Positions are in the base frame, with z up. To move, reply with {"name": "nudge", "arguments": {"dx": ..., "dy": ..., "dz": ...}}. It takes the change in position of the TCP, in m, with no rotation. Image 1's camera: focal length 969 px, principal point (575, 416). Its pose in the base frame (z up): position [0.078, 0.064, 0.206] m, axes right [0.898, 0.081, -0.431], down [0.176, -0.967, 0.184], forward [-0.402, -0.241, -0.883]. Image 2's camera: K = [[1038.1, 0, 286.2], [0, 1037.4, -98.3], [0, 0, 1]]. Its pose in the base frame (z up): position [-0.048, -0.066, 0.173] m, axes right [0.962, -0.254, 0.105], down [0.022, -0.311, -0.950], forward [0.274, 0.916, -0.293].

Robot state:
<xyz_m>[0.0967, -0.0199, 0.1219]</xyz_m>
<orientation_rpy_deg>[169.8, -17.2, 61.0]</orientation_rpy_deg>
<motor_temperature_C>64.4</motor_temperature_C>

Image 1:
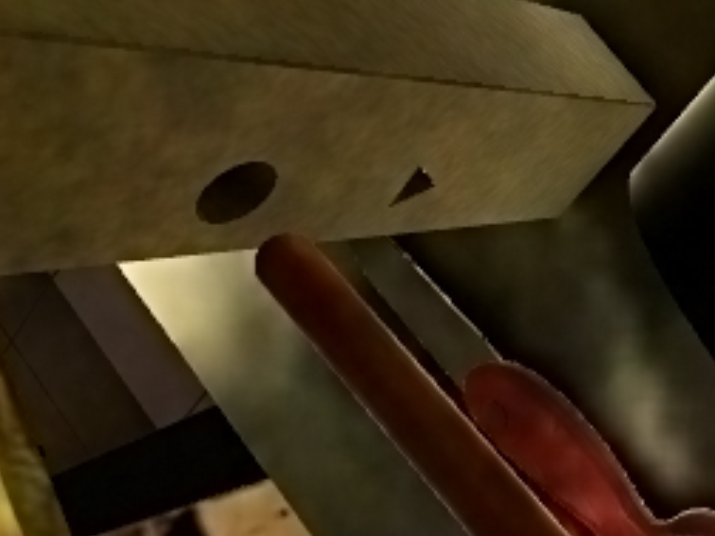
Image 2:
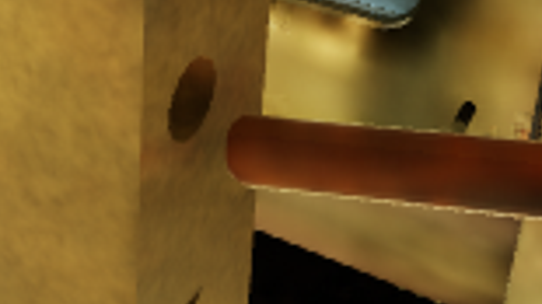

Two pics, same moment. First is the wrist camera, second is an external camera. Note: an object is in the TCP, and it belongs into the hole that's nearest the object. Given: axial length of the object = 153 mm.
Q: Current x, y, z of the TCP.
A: [0.0967, -0.0199, 0.1219]
